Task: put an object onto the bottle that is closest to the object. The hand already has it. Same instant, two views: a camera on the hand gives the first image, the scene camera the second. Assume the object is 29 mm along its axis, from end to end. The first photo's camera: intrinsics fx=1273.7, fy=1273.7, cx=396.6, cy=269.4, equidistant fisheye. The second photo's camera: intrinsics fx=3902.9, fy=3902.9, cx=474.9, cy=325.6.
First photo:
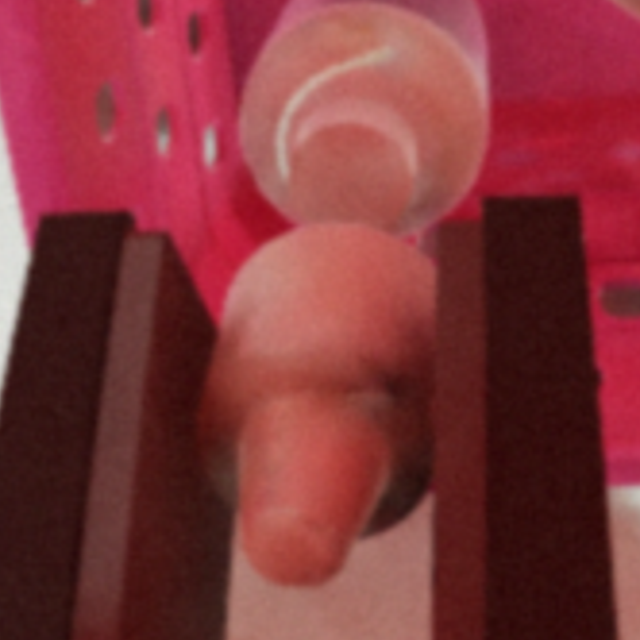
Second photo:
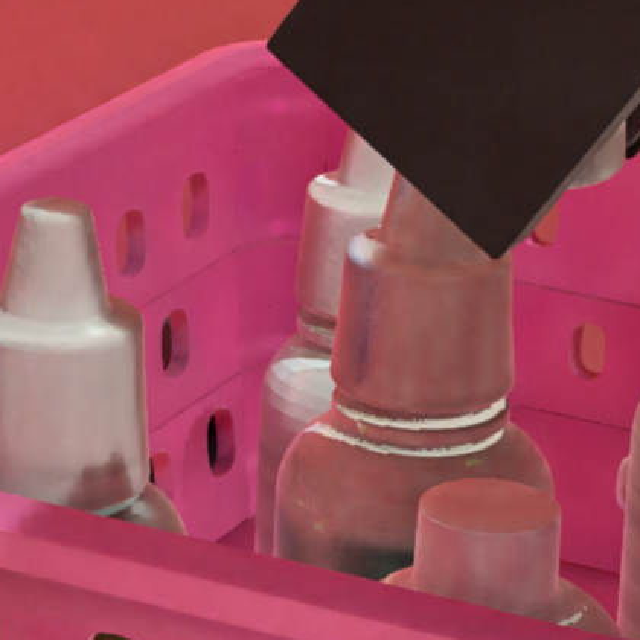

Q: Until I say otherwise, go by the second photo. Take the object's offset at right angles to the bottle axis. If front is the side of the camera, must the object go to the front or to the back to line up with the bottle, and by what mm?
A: To the front, 2.9 mm.
